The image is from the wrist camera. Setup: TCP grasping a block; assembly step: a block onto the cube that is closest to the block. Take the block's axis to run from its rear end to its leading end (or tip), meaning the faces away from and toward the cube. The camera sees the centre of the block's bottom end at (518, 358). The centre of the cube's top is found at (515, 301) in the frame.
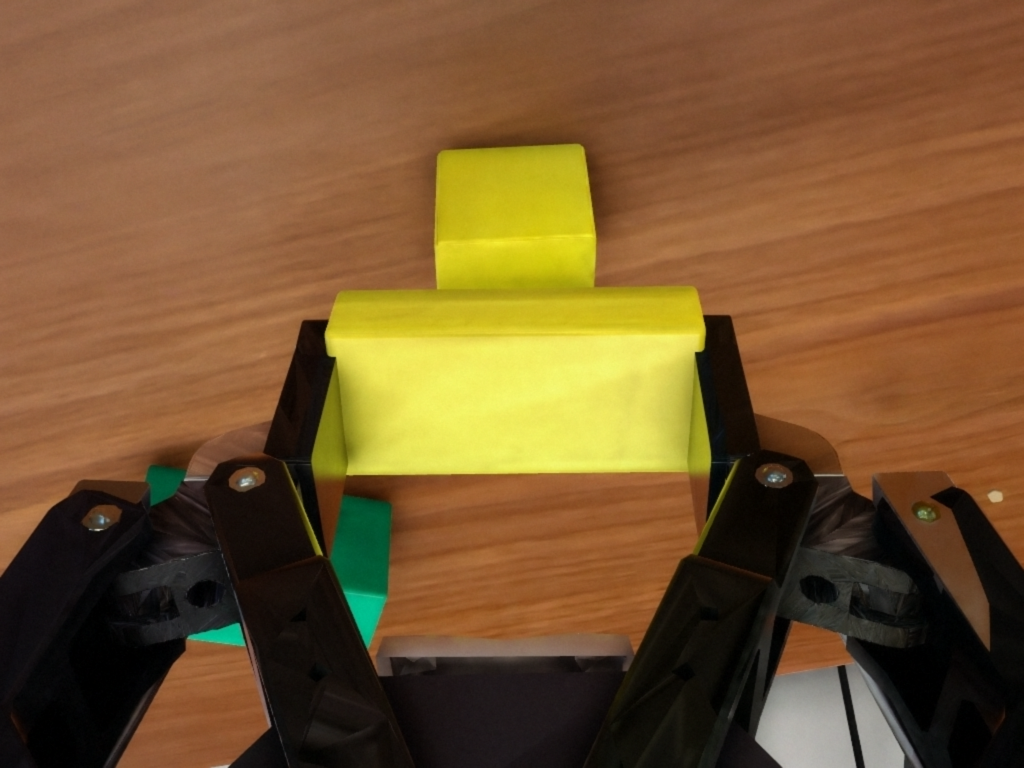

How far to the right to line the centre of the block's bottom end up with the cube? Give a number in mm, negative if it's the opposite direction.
0.2
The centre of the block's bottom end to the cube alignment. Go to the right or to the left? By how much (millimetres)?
right, 0.2 mm
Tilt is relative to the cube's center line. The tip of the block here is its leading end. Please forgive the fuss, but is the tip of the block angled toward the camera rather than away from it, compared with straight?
No
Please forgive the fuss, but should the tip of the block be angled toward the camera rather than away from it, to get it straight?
Yes
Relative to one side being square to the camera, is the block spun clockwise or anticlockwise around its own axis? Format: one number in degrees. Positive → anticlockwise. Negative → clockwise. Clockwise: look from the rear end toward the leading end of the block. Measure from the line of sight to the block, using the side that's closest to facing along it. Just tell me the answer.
3
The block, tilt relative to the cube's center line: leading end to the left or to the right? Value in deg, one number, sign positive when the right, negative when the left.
3
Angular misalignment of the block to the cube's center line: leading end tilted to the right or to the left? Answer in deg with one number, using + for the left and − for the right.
-3
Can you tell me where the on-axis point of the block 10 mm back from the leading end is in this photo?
(517, 390)
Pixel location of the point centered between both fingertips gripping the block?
(518, 348)
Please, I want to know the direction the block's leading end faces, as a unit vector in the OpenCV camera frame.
[0.02, -0.54, 0.84]
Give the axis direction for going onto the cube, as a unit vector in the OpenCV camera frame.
[-0.04, -0.69, 0.72]
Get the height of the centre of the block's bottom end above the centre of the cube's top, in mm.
15.5 mm
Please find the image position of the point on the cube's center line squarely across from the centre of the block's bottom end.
(518, 358)
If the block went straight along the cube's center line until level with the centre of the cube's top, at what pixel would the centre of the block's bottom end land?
(514, 301)
